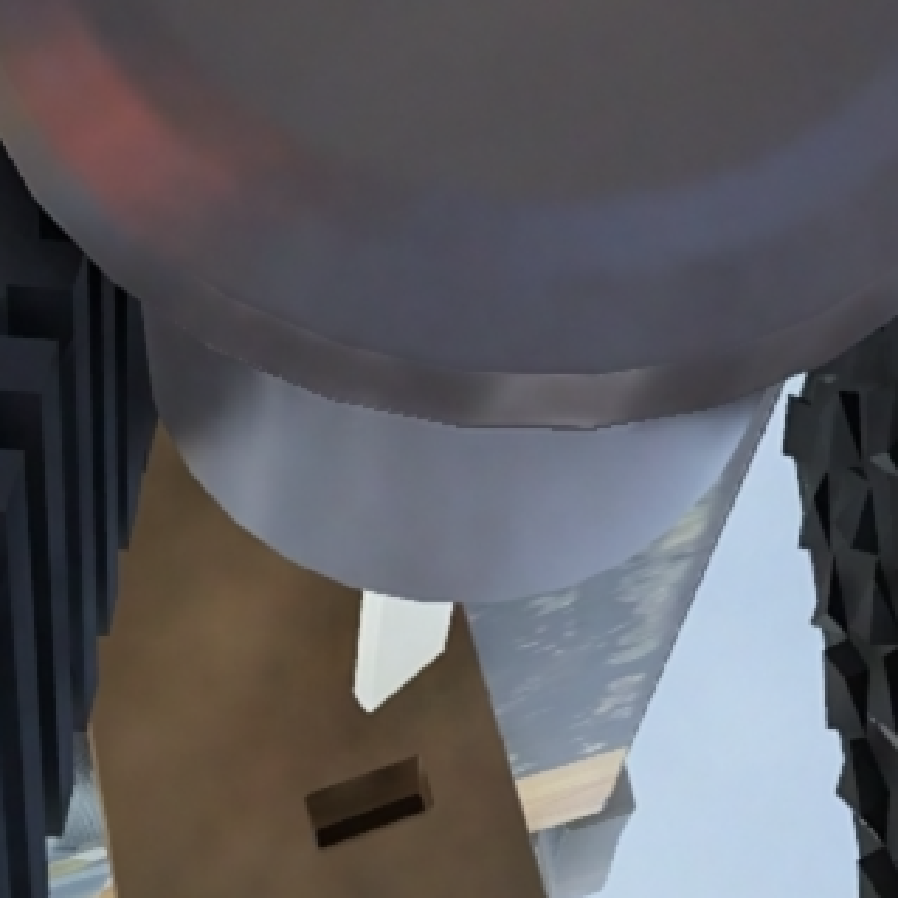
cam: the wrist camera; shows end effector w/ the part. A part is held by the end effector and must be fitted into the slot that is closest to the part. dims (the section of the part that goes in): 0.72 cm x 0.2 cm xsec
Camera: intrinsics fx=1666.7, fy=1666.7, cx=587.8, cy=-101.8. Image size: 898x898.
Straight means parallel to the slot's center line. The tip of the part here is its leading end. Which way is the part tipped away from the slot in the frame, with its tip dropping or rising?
dropping
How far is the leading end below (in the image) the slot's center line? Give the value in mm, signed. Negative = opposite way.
-8
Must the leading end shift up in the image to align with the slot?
No
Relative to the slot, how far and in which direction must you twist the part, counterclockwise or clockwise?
Twist it 22° clockwise.
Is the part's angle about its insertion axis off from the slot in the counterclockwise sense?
Yes.
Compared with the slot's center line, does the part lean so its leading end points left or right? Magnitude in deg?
Left, 3 degrees
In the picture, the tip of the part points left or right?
left
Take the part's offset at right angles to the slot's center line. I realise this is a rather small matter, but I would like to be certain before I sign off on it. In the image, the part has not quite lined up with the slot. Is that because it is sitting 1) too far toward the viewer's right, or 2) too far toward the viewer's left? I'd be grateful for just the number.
1
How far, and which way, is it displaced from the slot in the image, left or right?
2 mm right
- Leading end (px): [399, 671]
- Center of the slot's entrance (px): [369, 801]
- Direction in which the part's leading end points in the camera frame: [-0.13, 0.65, 0.75]
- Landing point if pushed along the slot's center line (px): [399, 681]
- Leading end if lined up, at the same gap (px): [368, 793]
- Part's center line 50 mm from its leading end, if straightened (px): [390, 447]
